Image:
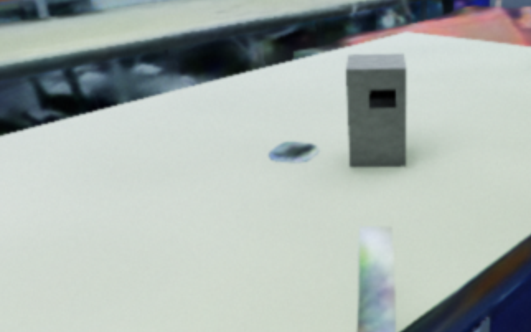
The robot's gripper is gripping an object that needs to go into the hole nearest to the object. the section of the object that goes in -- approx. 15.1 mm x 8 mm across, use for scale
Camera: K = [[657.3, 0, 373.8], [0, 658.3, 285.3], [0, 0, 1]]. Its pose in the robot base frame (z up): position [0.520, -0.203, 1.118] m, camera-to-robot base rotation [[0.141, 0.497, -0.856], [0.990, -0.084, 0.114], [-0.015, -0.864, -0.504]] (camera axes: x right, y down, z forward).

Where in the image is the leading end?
[375, 232]

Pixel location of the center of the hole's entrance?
[382, 99]

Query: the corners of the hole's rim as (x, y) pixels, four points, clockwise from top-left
[369, 90], [396, 89], [396, 107], [369, 108]

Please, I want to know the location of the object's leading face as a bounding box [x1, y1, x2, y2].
[358, 224, 392, 240]

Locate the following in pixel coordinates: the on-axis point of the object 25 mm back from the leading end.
[376, 269]

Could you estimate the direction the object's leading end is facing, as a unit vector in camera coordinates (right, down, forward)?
[-0.01, -0.71, 0.71]

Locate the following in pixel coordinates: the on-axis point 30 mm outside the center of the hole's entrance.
[383, 110]

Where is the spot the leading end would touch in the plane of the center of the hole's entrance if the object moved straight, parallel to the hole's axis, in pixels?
[375, 105]

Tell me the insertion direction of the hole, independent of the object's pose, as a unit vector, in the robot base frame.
[-0.99, 0.14, 0.00]

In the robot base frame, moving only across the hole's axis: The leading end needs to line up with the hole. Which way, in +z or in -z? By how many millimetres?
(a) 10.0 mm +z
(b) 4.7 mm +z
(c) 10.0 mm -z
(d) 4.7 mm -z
b

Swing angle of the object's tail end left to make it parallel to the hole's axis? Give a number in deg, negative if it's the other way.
1

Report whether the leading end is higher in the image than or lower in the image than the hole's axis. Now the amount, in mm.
4.8 mm lower

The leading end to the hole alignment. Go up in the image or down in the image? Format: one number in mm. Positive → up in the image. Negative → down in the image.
4.8

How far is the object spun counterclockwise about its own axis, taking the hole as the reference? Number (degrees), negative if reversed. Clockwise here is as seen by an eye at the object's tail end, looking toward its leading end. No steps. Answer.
-6

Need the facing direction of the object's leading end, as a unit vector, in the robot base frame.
[-0.96, 0.13, 0.25]

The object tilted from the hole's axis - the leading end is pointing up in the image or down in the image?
up

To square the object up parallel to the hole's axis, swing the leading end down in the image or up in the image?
down
